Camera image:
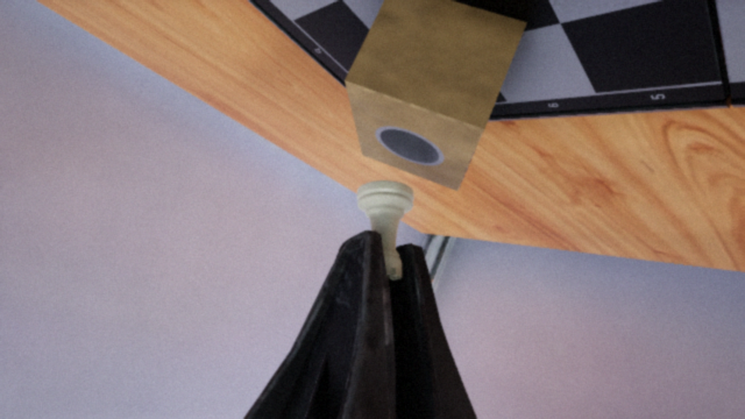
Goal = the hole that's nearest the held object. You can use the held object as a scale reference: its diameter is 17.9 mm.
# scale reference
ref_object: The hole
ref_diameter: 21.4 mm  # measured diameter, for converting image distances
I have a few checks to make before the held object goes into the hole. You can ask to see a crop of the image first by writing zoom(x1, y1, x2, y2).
zoom(280, 70, 490, 280)
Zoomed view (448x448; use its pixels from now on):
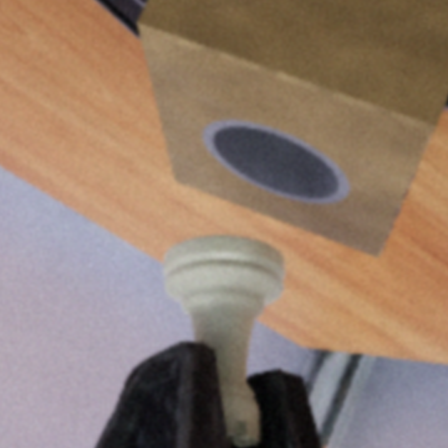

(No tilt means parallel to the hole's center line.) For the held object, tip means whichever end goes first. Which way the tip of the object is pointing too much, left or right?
It points too much to the left.

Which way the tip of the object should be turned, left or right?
It should be turned to the right.

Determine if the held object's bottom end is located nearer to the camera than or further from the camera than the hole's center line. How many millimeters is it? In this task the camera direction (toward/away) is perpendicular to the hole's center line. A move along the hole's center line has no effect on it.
nearer, 5.6 mm

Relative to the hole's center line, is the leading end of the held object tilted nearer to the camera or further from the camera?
further

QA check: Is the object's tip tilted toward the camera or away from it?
The tip is tilted 9° away from the camera.

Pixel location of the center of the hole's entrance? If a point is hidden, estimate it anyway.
[275, 164]

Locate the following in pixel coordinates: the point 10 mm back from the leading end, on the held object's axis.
[222, 322]

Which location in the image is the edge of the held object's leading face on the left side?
[164, 253]

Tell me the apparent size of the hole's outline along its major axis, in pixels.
135 px

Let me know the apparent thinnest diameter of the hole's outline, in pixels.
52 px

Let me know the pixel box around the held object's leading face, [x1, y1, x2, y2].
[164, 234, 285, 280]

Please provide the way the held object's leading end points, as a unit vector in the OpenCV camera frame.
[0.04, -0.94, 0.34]

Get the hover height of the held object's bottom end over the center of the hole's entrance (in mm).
19.2 mm

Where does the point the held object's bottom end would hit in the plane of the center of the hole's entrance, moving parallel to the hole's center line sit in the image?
[273, 148]

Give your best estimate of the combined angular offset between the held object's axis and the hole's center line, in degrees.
22°
